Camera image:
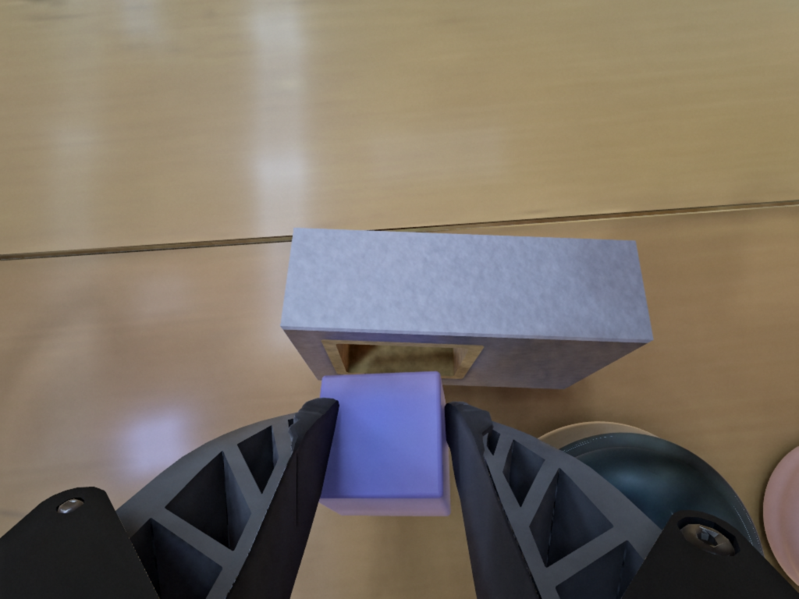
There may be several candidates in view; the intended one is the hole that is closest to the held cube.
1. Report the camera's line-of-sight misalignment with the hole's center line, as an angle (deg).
76
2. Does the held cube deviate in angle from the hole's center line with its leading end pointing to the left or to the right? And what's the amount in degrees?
0 deg
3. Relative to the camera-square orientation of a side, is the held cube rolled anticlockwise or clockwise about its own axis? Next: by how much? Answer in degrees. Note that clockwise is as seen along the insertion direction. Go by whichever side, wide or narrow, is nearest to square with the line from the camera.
11 deg anticlockwise
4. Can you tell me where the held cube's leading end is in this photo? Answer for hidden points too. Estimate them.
(389, 392)
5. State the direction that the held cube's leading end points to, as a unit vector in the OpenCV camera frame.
[0.02, -0.84, 0.54]
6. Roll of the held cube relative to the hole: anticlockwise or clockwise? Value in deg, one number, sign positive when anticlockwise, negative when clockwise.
10
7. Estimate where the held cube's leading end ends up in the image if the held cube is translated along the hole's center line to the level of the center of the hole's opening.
(390, 366)
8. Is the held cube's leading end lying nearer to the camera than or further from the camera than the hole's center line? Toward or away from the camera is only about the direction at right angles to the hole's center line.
further
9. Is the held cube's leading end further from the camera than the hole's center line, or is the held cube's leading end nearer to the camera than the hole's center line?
further
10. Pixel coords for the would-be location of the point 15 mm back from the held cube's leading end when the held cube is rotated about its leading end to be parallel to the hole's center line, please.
(386, 451)
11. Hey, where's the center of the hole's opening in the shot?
(401, 361)
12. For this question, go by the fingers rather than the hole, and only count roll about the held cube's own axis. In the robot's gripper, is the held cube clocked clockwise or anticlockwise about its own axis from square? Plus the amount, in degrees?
10 deg anticlockwise
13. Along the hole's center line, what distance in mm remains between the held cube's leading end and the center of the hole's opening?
7 mm
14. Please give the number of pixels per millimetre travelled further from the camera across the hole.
0.9
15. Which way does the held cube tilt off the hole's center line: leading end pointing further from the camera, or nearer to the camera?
further
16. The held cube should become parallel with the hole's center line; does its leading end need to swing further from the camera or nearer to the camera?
nearer
